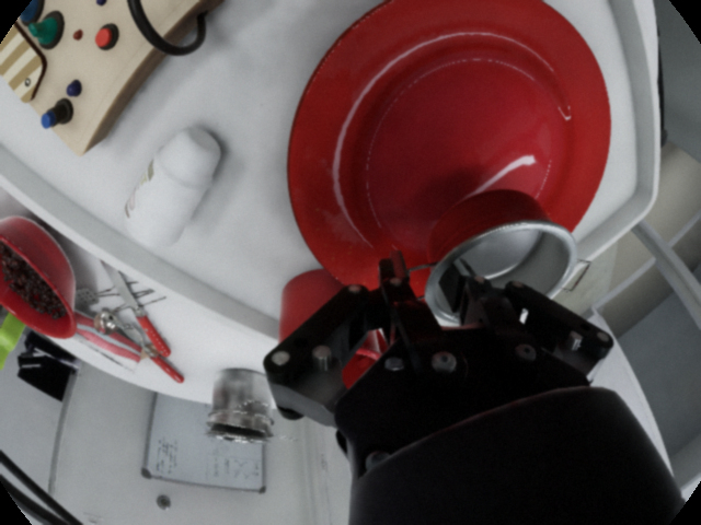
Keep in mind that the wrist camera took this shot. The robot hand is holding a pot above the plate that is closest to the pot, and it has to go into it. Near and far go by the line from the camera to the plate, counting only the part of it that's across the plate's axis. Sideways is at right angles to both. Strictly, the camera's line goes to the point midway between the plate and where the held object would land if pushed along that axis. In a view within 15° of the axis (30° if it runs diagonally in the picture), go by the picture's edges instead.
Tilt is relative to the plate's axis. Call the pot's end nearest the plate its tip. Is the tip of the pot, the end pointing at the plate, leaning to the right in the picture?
Yes
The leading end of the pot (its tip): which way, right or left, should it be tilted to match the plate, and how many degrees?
Left, 9°
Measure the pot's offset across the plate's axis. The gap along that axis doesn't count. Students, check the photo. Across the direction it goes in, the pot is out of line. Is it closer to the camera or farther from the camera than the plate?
Farther
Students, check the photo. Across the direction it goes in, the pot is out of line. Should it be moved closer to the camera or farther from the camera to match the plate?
Closer
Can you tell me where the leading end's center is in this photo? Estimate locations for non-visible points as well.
[487, 239]
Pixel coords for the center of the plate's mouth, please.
[492, 177]
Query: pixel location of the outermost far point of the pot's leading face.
[511, 266]
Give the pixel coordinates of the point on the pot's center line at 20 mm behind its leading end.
[496, 261]
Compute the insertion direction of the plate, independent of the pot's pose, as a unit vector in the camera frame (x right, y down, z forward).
[-0.12, -0.69, 0.71]
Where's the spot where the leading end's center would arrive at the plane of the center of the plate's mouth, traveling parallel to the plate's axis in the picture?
[474, 220]
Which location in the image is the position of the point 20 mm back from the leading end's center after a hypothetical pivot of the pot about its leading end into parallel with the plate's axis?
[501, 259]
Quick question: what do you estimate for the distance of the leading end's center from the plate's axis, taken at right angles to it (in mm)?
35.8 mm
